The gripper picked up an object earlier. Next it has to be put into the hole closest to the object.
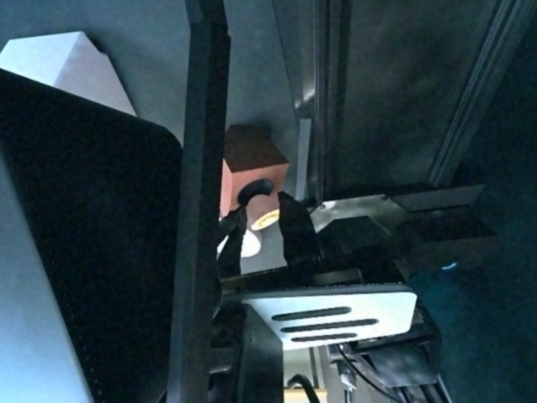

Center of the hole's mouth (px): (255, 193)

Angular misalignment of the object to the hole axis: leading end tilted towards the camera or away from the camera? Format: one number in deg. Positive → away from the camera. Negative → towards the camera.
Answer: -9

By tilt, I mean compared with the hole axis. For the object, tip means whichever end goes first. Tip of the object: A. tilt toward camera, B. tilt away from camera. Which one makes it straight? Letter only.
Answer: B

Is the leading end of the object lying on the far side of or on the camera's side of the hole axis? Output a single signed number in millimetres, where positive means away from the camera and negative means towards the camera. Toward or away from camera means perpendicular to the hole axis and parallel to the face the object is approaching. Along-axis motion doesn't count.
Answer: +4.1

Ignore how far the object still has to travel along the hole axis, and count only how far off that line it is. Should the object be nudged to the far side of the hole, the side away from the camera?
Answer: No

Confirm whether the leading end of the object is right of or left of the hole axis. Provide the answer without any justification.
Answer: Left
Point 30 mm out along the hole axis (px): (268, 216)
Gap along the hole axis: 0.8 mm
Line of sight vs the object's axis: 65°
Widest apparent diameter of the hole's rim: 37 px
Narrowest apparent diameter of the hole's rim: 22 px
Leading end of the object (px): (254, 197)
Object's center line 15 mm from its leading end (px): (261, 209)

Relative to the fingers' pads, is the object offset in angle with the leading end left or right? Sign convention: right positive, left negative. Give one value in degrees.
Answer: -20
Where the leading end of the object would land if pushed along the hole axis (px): (254, 197)
